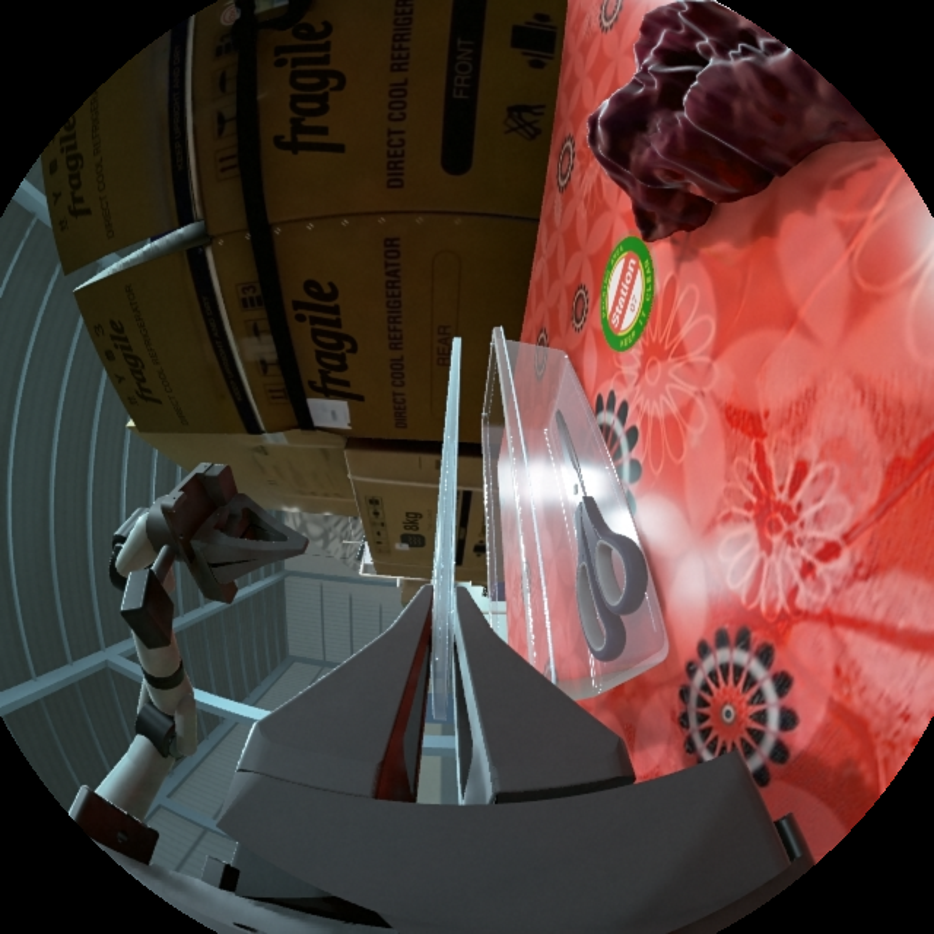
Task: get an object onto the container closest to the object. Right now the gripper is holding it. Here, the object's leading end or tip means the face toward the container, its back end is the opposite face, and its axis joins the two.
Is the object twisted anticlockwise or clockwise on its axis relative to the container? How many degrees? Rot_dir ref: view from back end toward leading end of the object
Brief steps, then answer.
Across its leading end, its midline runs from (451, 538) to (458, 400)
Matched to the container, that would run from (451, 529) to (458, 409)
So it's rolled about 9° anticlockwise
Final answer: 9 degrees anticlockwise
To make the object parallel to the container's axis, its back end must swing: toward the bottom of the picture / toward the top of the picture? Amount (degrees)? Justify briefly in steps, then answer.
Leading end at (454, 479)
10 mm back along its center line: (439, 478)
If it were straight, that would be at (439, 478)
The difference has a component of 0.0 px toward the top of the picture
At about 1.47 px/mm, that's 0.0 / 1.47 = 0.0 mm
Its back end leans asin(0.0 / 10) = 0° that way
Final answer: 0 degrees
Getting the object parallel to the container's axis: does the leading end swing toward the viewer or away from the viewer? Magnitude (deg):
0 degrees
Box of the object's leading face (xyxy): [445, 335, 460, 723]
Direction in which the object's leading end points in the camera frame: [1.00, 0.05, 0.04]
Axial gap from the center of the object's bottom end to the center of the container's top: 27.4 mm
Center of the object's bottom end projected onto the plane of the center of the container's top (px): (494, 481)
